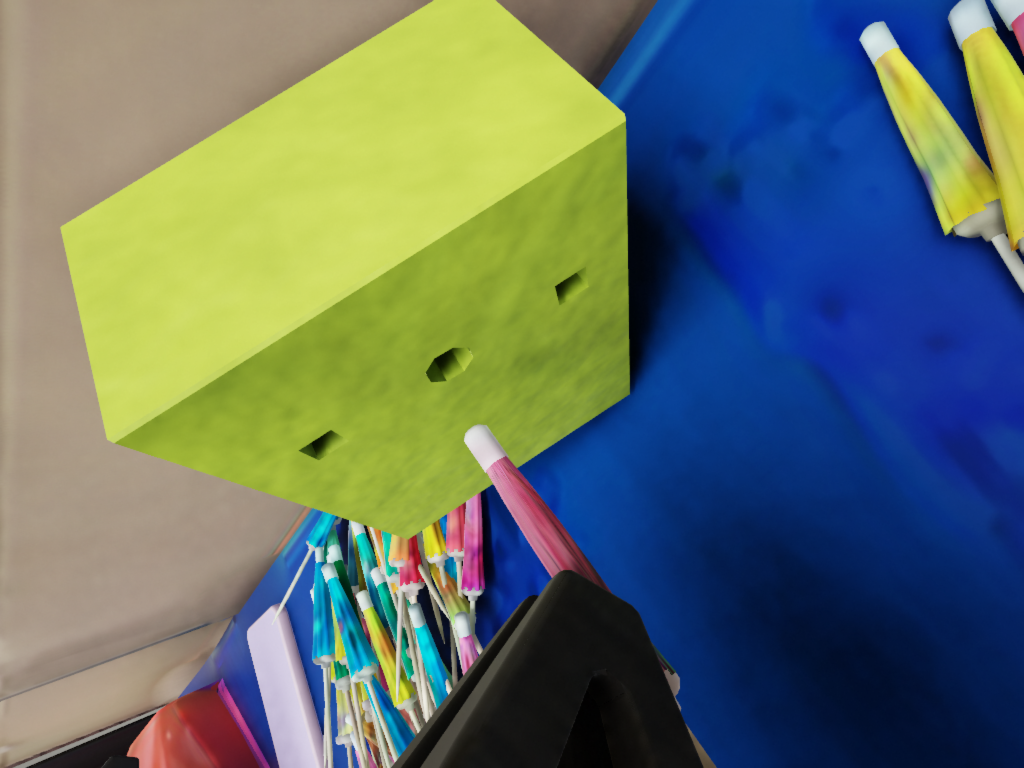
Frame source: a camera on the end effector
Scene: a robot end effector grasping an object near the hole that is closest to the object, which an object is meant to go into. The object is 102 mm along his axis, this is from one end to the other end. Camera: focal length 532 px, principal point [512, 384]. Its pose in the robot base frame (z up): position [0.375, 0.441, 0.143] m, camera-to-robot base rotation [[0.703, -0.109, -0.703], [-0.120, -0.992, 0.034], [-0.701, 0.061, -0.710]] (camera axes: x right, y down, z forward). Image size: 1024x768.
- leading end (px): [472, 429]
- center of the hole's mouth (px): [449, 365]
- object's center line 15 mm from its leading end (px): [518, 495]
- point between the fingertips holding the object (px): [578, 602]
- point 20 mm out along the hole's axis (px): [504, 452]
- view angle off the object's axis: 71°
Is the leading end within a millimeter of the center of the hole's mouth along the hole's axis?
no
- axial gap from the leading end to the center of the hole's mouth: 10.2 mm
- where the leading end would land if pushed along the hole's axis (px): [447, 388]
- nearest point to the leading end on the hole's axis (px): [476, 407]
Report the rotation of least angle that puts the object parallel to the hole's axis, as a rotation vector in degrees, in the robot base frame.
[-5, -3, 1]
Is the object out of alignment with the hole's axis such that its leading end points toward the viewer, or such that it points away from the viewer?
toward
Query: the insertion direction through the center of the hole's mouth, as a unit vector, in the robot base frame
[-0.58, 0.81, 0.00]
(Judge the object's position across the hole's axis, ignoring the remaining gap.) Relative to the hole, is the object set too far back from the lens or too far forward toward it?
Too far back from the lens, 7.2 mm.
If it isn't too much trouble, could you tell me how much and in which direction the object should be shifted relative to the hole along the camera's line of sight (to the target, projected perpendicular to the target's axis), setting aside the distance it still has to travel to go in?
7.2 mm toward the camera
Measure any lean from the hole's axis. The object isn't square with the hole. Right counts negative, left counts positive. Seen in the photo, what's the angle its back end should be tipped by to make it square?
3°
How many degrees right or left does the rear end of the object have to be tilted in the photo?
3° left.
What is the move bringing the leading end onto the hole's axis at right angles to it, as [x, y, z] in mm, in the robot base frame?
[5.6, 4.0, 3.3]
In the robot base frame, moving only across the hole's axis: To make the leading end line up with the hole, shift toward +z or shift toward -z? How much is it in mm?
3.3 mm +z
